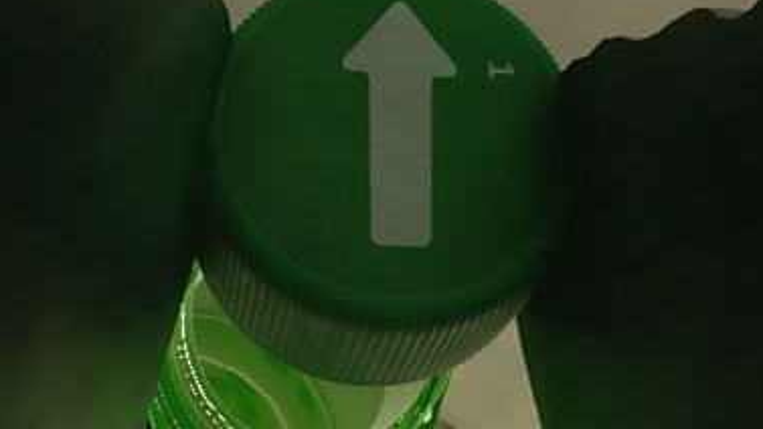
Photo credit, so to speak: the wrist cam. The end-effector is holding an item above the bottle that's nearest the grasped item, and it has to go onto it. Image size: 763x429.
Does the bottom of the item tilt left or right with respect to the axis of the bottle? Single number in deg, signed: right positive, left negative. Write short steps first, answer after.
Bottom at (375, 190)
10 mm back along its center line: (394, 132)
If it were straight, that would be at (410, 140)
The difference has a component of 16.1 px left
At about 12.71 px/mm, that's 16.1 / 12.71 = 1.3 mm
Its rear end leans asin(1.3 / 10) = 7° that way, so its bottom points right
Final answer: 7
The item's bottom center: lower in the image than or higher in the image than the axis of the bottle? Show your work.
Bottom at (375, 190), bottle at (324, 301)
Gap along the axis ≈ 9.0 mm
Pushed straight on, it lands at (348, 229)
Its miss has a component of 75.0 px up in the image
Scale that way ≈ 11.84 px/mm
Offset = 75.0 / 11.84 = 6.3 mm
Final answer: higher
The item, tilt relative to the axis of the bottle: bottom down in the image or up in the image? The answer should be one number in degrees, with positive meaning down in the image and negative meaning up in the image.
3
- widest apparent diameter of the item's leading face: 361 px
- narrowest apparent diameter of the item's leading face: 347 px
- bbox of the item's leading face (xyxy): [188, 38, 547, 387]
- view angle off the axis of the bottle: 20°
